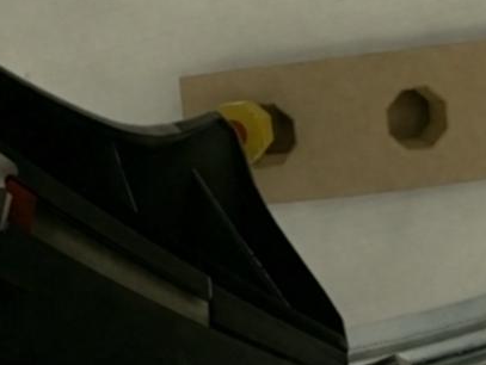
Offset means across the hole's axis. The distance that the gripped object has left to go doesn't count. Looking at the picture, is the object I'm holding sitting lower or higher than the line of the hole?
higher
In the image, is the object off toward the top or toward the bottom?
Top
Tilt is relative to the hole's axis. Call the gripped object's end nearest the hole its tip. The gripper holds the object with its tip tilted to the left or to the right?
The tip is tilted to the right.
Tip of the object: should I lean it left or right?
Left.
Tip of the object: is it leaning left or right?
Right.
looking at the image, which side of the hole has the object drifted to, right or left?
left
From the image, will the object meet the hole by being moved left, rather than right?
No
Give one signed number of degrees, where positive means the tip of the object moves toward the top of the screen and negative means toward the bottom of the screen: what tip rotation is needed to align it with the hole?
-4
